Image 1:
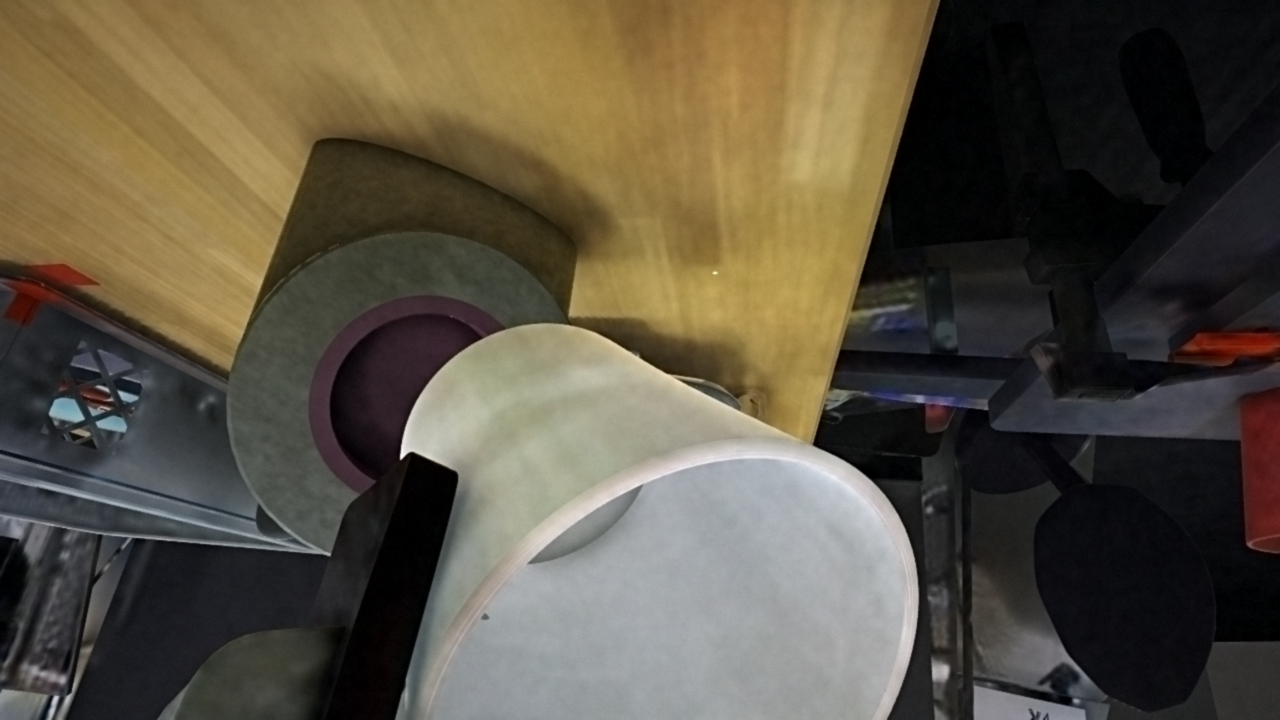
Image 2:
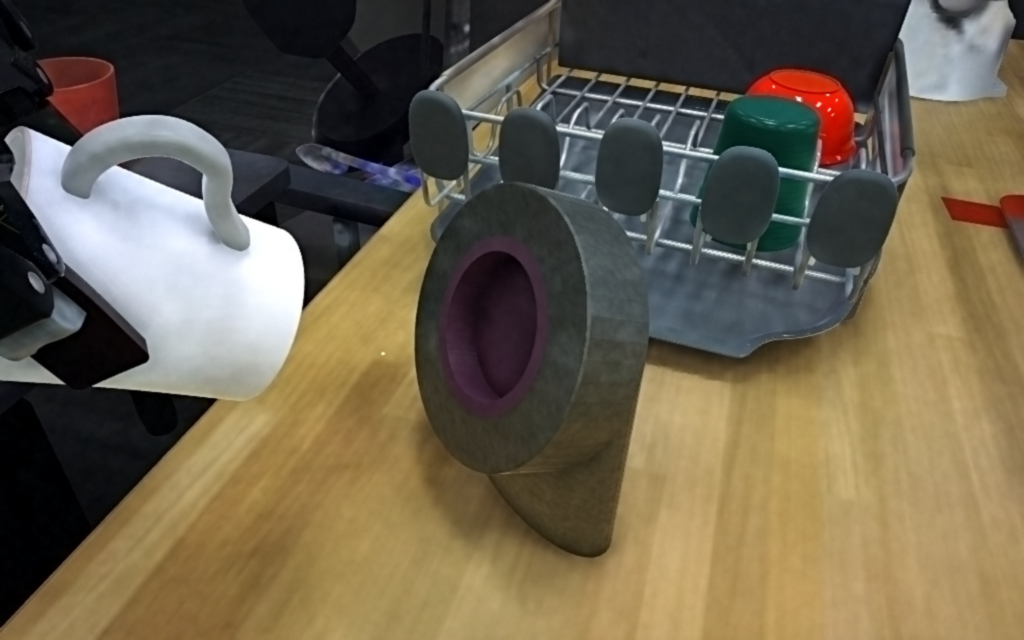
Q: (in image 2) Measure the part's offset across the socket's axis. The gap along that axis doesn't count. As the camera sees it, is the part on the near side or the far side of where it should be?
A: the far side

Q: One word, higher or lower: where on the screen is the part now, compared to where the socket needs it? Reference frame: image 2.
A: lower

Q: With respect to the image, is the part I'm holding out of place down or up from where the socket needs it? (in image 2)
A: down

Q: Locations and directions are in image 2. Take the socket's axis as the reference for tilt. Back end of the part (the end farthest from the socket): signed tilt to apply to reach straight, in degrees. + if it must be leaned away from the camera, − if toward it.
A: 7°

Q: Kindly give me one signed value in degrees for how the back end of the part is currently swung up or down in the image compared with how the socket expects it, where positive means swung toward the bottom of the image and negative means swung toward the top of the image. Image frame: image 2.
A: -7°
